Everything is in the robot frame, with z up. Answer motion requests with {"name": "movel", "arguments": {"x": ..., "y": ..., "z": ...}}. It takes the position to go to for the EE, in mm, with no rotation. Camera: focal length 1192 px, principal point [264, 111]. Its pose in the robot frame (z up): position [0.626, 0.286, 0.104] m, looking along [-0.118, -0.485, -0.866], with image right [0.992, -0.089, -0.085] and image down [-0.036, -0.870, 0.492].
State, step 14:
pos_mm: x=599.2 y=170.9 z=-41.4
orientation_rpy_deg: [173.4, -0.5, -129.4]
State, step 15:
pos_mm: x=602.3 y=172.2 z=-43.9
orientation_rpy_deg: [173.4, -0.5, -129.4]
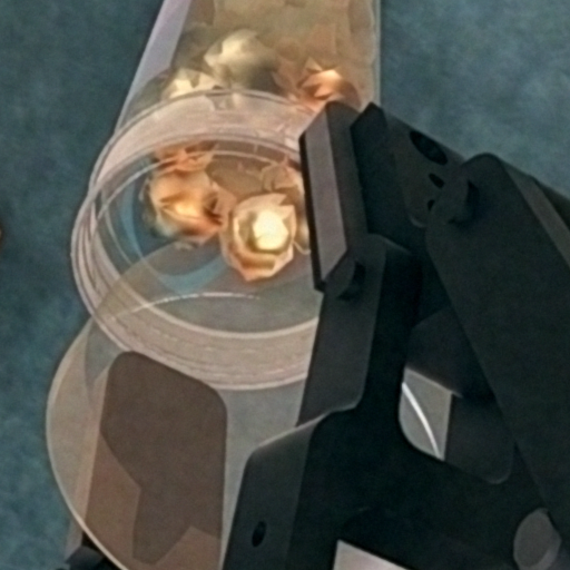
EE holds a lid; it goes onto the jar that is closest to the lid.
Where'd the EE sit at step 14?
x=599.2 y=170.9 z=-41.4
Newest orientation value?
[173.4, -0.5, -129.4]
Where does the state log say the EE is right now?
x=602.3 y=172.2 z=-43.9
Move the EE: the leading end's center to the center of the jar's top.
{"name": "movel", "arguments": {"x": 591.0, "y": 164.5, "z": -84.6}}
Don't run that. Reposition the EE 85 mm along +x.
{"name": "movel", "arguments": {"x": 687.3, "y": 172.2, "z": -43.9}}
